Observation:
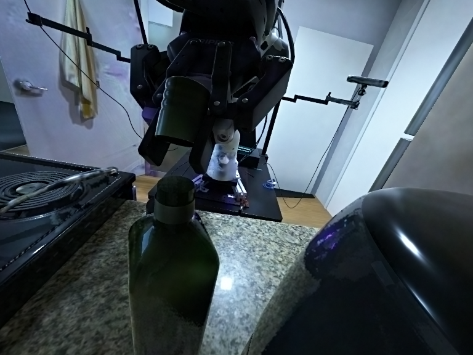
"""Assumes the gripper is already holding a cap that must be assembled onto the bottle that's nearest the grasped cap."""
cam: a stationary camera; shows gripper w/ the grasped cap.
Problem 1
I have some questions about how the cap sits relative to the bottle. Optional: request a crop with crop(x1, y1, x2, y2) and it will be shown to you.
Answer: crop(60, 40, 240, 220)
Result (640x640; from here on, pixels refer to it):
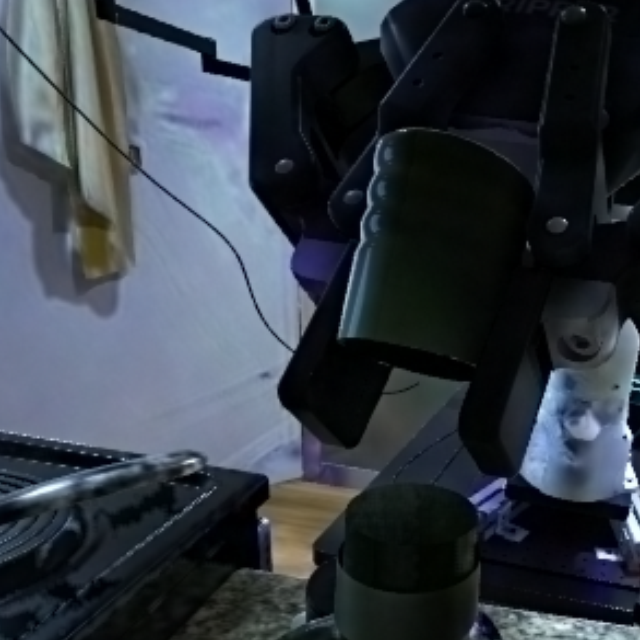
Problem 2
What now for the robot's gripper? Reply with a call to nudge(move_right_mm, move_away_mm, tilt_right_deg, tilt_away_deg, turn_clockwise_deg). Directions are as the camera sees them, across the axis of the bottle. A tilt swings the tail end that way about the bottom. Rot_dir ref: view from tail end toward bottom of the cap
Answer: nudge(0.3, 0.2, -7, -26, 0)
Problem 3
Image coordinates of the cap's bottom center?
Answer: [421, 362]
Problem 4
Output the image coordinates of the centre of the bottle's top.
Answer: [414, 511]
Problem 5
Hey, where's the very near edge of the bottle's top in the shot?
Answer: [412, 546]
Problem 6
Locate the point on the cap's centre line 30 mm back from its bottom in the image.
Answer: [451, 212]
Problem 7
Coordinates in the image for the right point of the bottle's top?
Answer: [478, 514]
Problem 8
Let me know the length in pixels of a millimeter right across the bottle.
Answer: 4.9
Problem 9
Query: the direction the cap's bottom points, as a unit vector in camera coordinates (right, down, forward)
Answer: [-0.19, 0.98, -0.03]
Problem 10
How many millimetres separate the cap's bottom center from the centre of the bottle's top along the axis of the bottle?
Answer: 33 mm
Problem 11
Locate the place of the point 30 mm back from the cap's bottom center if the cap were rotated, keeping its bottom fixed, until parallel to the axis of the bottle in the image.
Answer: [431, 195]
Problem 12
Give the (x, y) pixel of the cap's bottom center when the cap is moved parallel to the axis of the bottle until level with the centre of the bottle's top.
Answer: [412, 512]
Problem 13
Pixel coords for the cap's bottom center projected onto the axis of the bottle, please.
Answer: [423, 362]
